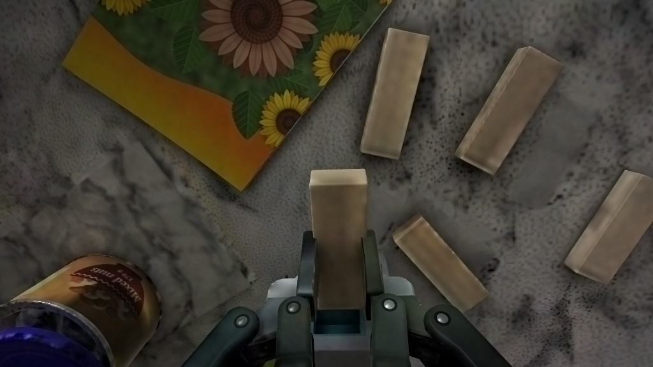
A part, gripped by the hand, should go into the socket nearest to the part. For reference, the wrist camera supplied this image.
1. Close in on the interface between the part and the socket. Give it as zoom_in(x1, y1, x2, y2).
zoom_in(220, 127, 460, 367)
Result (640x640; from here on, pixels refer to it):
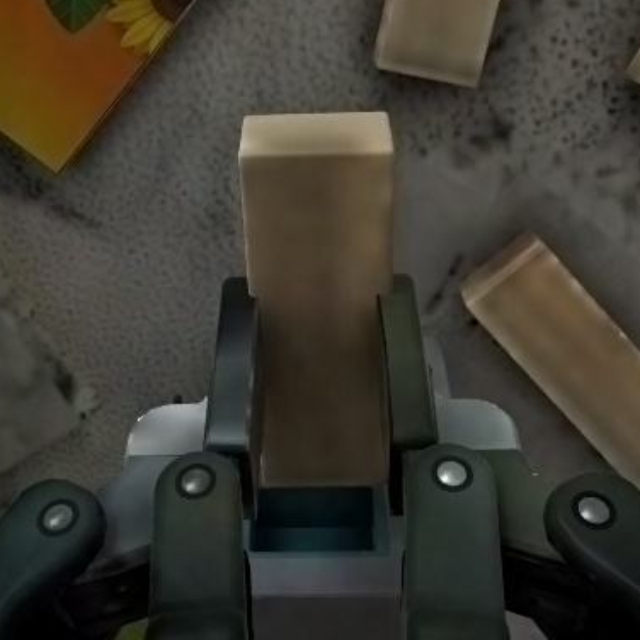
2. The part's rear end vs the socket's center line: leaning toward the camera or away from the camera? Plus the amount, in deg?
away, 1°
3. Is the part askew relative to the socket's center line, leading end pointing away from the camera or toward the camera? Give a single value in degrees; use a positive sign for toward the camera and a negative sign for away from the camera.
+1
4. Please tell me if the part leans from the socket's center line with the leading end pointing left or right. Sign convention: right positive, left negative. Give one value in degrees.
0
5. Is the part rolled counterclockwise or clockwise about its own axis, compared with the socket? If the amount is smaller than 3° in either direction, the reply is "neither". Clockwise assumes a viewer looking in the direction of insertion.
neither
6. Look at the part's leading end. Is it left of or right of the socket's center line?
right
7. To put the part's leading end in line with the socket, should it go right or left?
left
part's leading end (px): (325, 459)
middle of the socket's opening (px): (312, 518)
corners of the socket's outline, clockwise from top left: (251, 488), (372, 486), (377, 550), (248, 552)
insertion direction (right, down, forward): [0.04, 0.87, 0.49]
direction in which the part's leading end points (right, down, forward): [0.04, 0.88, 0.47]
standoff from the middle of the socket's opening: 0.0178 m
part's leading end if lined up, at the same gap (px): (310, 459)
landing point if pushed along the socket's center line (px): (326, 518)
